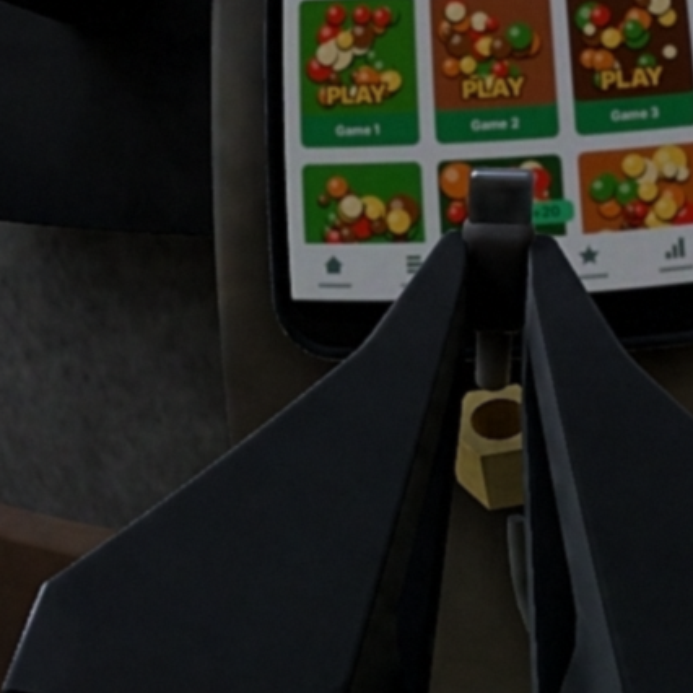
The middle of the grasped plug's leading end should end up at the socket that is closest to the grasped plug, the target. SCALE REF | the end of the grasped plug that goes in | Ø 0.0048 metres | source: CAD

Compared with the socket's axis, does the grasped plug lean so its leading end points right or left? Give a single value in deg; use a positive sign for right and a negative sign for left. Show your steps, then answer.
Leading end at (492, 380)
30 mm back along its center line: (499, 217)
If it were straight, that would be at (470, 217)
The difference has a component of 29.2 px right
At about 8.0 px/mm, that's 29.2 / 8.0 = 3.6 mm
Its tail end leans asin(3.6 / 30) = 7° that way, so its leading end points left
Answer: -7
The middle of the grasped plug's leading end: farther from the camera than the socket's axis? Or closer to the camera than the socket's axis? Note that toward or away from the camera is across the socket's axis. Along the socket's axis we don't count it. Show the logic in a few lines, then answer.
Leading end at (492, 380), socket at (499, 418)
Gap along the axis ≈ 5.8 mm
Pushed straight in, it lands at (496, 405)
Its miss has a component of 13.7 px farther from the camera
Scale that way ≈ 4.81 px/mm
Offset = 13.7 / 4.81 = 2.8 mm
Answer: Farther
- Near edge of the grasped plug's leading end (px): (494, 391)
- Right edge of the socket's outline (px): (528, 415)
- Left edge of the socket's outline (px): (470, 422)
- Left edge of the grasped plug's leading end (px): (475, 380)
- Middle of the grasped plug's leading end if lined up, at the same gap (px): (495, 393)
